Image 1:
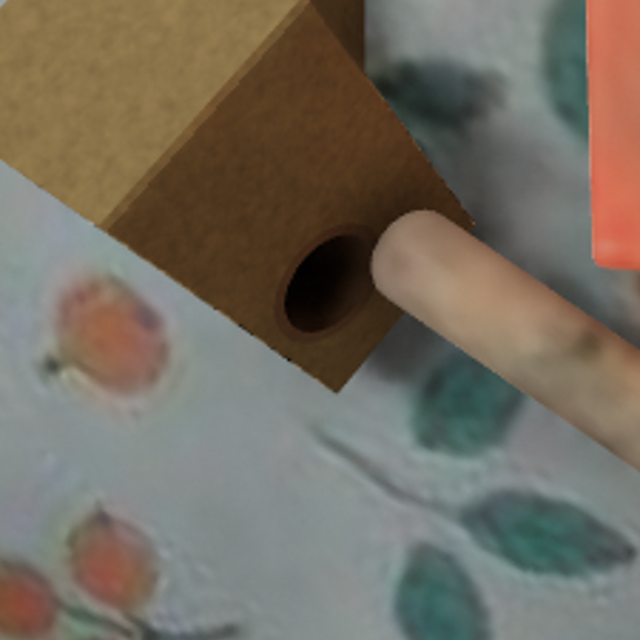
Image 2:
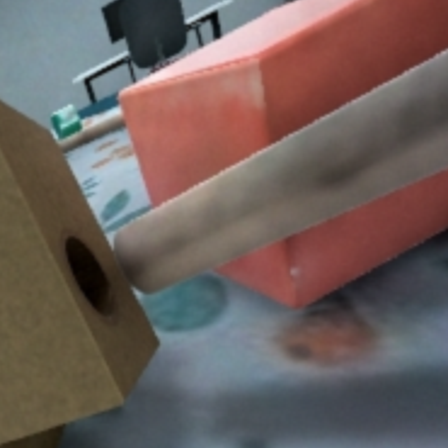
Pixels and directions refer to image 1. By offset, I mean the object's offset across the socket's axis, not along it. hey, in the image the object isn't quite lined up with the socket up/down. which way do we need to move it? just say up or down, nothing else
down

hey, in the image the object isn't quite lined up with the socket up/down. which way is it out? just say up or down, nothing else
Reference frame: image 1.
up

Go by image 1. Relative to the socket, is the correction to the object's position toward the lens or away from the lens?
Toward the lens
